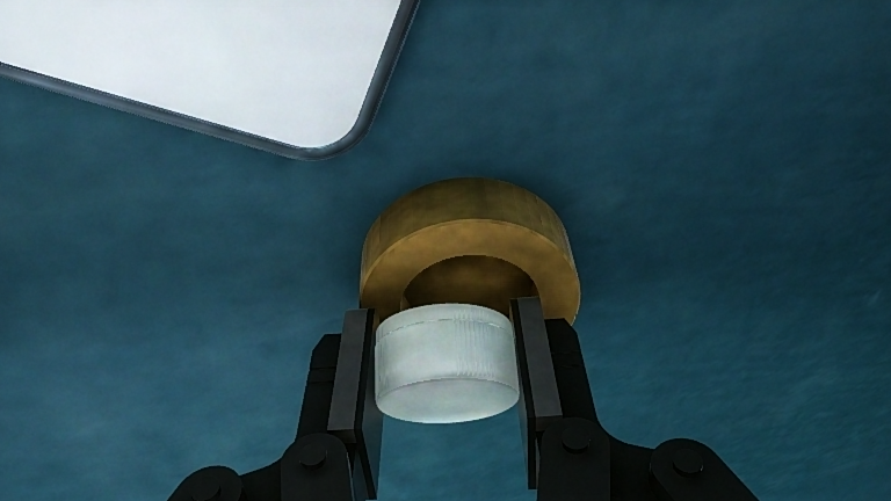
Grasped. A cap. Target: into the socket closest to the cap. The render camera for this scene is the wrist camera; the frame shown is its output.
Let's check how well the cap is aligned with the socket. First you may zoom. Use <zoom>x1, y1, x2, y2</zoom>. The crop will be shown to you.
<zoom>260, 171, 590, 501</zoom>
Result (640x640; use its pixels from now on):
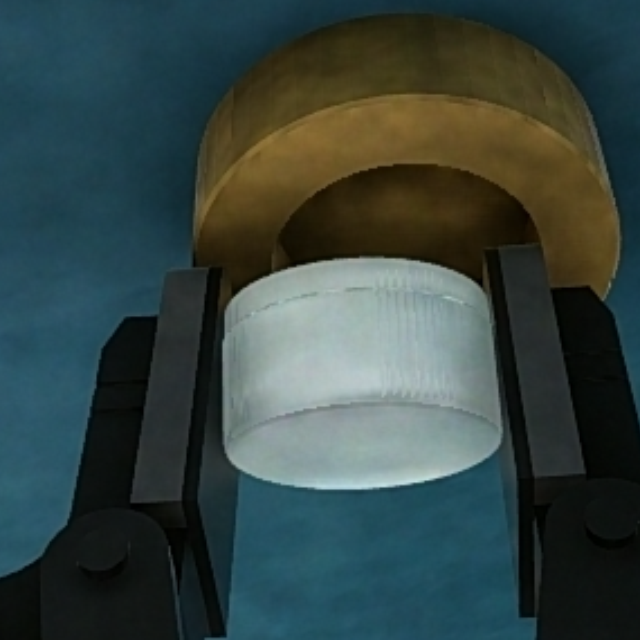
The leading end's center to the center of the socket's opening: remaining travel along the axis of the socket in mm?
7.5 mm
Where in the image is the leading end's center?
[356, 312]
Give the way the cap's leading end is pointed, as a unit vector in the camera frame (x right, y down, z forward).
[-0.05, -0.87, 0.48]
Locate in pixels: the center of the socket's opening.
[407, 266]
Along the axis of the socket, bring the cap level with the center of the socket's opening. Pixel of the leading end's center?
[354, 267]
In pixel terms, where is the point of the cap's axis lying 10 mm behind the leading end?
[361, 394]
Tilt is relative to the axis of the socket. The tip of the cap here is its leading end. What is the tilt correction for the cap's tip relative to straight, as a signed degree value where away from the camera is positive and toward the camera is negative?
+21.0°
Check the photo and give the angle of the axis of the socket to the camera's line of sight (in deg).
44.6
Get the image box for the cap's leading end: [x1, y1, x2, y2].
[224, 256, 486, 360]
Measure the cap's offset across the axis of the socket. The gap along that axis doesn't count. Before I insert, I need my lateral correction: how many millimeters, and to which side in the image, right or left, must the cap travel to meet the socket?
6.4 mm, right
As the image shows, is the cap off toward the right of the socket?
No
